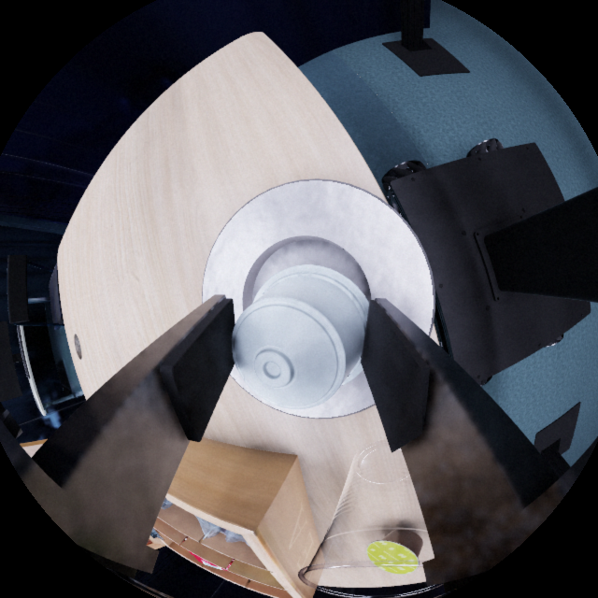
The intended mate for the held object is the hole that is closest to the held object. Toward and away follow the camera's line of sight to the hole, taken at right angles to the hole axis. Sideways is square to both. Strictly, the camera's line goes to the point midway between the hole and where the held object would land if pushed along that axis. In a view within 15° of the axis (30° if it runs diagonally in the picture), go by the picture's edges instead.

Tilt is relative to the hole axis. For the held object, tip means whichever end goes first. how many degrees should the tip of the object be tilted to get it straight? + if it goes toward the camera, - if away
-3°

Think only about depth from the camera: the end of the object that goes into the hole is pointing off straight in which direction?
Toward the camera

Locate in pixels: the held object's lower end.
(309, 331)

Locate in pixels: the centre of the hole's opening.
(301, 304)

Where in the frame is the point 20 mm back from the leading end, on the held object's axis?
(292, 349)

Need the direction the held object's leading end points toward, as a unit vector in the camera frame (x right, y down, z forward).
[0.32, -0.17, 0.93]

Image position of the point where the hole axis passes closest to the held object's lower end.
(297, 305)

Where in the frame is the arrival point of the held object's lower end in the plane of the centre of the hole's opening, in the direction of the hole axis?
(312, 329)

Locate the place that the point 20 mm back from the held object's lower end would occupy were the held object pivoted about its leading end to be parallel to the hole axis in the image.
(292, 344)
